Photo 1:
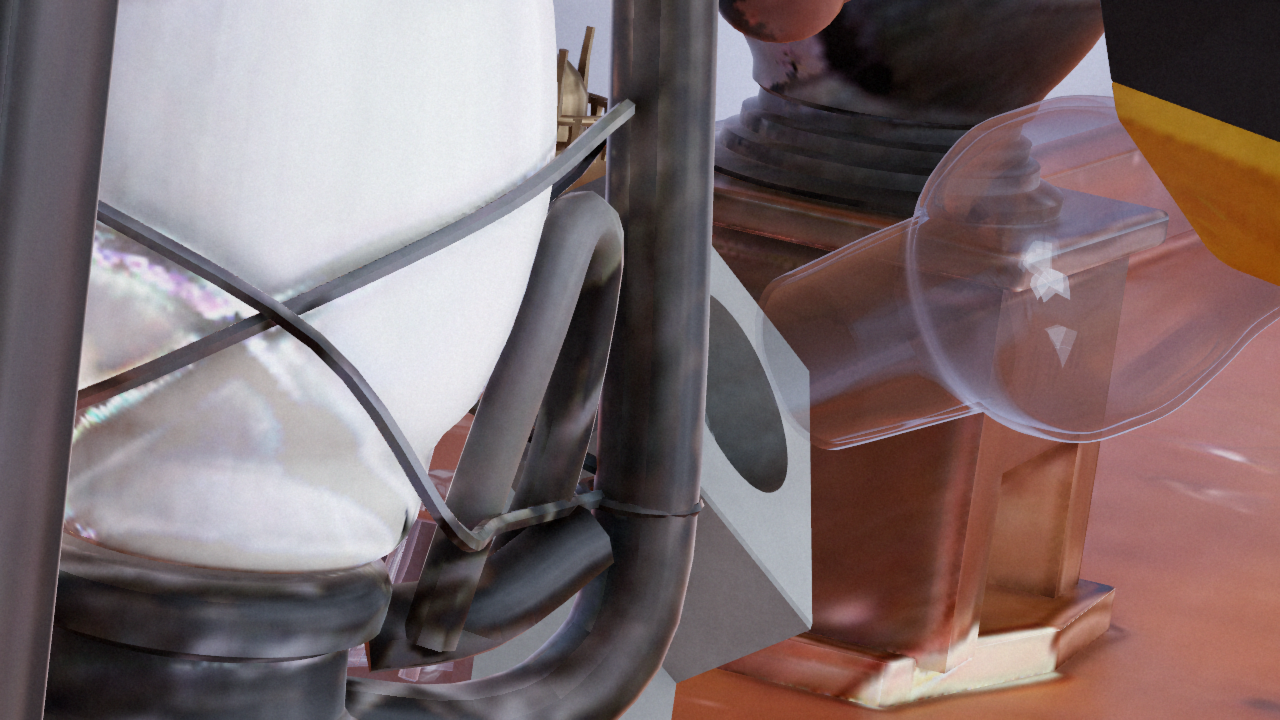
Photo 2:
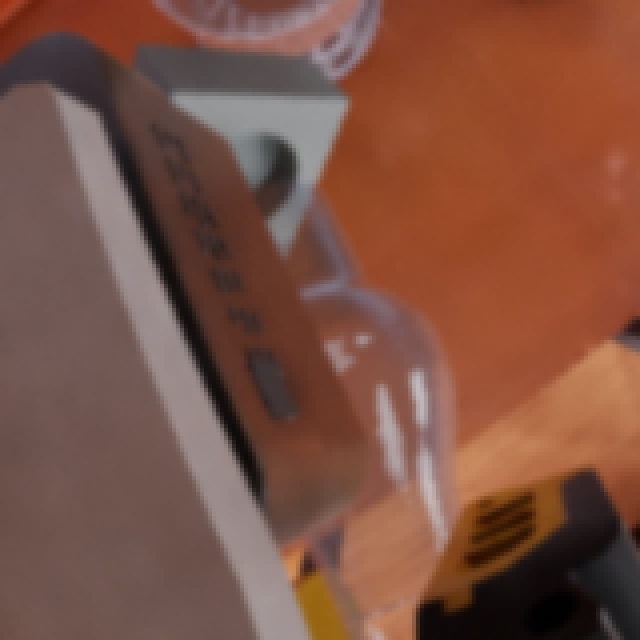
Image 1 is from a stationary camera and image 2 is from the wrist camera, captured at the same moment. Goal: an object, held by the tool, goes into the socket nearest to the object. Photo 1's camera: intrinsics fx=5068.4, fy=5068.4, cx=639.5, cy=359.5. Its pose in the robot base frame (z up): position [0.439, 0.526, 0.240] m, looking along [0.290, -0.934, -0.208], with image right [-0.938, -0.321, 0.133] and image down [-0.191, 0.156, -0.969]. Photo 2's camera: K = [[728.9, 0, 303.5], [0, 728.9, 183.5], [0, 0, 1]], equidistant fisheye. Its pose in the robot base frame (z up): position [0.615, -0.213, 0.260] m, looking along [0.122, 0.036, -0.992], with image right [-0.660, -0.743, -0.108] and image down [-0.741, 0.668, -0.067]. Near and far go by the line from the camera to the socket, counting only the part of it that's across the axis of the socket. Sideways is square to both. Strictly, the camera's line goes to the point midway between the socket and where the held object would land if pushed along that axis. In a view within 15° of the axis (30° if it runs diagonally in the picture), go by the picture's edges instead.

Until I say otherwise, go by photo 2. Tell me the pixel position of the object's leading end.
x=272, y=214
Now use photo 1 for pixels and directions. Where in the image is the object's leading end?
x=812, y=361
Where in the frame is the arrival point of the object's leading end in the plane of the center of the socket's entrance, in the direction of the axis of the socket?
x=739, y=392
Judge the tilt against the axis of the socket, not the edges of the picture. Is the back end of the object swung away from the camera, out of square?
No
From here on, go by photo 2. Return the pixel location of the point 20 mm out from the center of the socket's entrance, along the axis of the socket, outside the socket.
x=278, y=237
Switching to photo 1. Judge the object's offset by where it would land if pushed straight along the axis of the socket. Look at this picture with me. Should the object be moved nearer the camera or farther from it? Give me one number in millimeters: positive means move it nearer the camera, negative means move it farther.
+2.1 mm
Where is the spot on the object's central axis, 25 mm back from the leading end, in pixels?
x=944, y=315
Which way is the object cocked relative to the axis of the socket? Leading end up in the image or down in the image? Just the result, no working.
up
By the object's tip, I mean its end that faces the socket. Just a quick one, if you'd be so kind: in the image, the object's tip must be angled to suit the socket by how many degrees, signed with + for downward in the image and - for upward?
+3°
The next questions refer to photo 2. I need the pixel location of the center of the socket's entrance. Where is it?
x=241, y=188
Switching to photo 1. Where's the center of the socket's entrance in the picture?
x=733, y=390
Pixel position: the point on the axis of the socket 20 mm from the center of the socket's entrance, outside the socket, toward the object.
x=848, y=341
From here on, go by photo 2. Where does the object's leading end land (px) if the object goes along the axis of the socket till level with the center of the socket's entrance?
x=248, y=184
